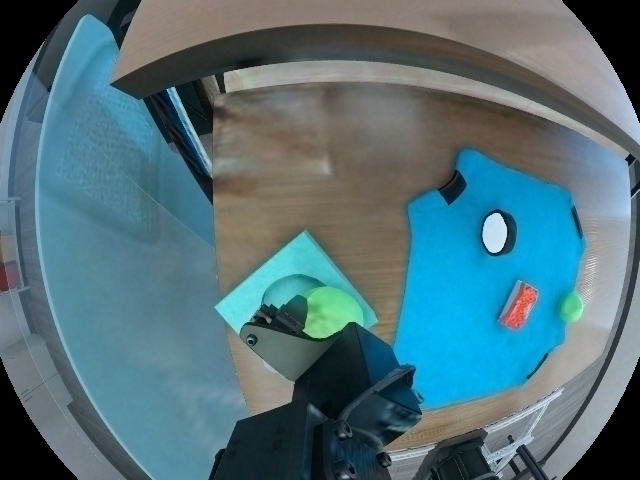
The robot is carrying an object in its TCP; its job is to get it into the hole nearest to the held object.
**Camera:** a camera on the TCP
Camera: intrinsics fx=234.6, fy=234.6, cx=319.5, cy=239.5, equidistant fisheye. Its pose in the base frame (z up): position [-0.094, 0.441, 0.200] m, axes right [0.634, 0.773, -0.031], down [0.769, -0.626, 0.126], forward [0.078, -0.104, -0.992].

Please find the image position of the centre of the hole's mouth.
[298, 313]

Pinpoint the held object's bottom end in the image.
[324, 322]

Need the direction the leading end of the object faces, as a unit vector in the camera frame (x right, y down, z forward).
[0.02, -0.10, 0.99]

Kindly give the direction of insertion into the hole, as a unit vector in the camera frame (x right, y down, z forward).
[0.03, -0.13, 0.99]

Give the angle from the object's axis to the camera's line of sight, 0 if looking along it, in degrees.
26

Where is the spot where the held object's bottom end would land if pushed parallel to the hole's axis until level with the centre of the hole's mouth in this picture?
[324, 321]

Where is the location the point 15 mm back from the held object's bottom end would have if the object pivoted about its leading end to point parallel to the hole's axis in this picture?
[323, 331]

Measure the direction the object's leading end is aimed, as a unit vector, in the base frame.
[0.01, -0.02, -1.00]

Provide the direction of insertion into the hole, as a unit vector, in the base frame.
[0.00, 0.00, -1.00]

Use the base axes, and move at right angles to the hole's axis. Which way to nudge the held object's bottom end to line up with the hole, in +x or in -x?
-x

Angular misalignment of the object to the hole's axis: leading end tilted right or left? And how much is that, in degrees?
0°

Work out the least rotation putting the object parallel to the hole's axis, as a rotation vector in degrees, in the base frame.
[1, 1, 0]

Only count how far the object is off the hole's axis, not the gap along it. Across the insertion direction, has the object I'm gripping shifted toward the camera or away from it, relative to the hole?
It has shifted away from the camera.

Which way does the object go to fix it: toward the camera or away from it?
Toward the camera, 4.0 mm.

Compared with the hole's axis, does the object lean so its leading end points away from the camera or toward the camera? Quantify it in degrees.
1° away
